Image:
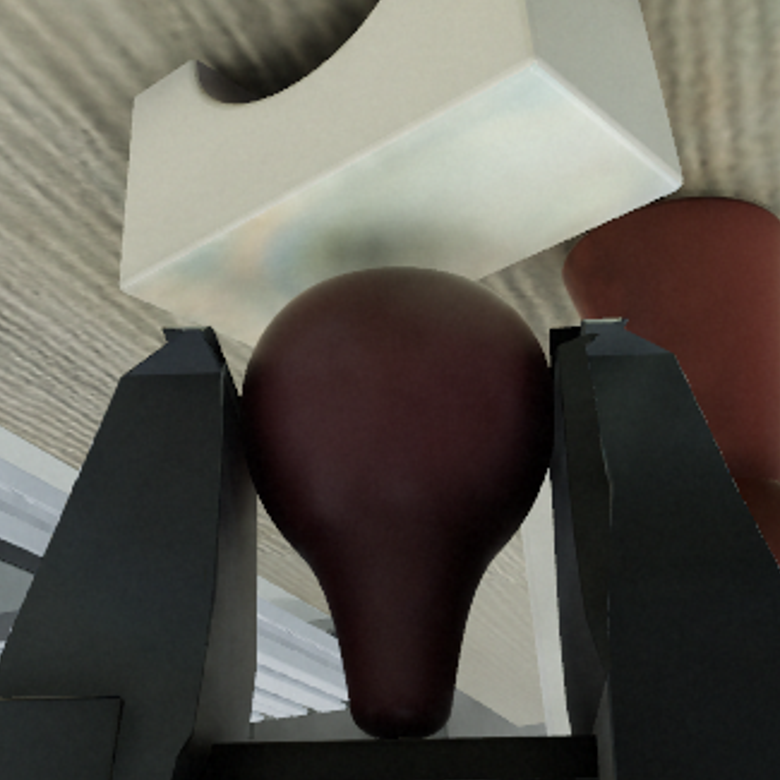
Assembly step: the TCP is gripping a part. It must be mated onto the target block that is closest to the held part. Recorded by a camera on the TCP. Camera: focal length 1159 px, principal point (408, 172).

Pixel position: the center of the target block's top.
(391, 243)
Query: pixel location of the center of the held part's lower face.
(397, 340)
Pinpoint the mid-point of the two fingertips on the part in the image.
(397, 371)
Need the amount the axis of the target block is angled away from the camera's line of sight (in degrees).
58.9
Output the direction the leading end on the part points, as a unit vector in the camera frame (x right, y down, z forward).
[-0.01, -0.75, 0.66]
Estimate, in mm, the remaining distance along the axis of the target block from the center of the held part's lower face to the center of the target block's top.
11 mm
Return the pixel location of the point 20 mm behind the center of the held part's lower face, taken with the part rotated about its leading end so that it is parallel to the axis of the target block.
(410, 520)
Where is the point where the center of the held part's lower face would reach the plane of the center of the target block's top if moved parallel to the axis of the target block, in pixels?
(391, 257)
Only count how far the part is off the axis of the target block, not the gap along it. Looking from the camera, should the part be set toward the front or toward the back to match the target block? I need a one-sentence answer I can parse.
It should be set toward the front.
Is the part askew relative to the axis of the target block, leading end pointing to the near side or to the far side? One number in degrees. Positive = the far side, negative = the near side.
6.5
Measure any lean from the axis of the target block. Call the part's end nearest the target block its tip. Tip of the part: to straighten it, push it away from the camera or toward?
Toward
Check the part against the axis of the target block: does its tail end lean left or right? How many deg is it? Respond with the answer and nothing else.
3.1 degrees left
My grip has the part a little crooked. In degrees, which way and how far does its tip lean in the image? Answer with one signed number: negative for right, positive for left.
-3.1°
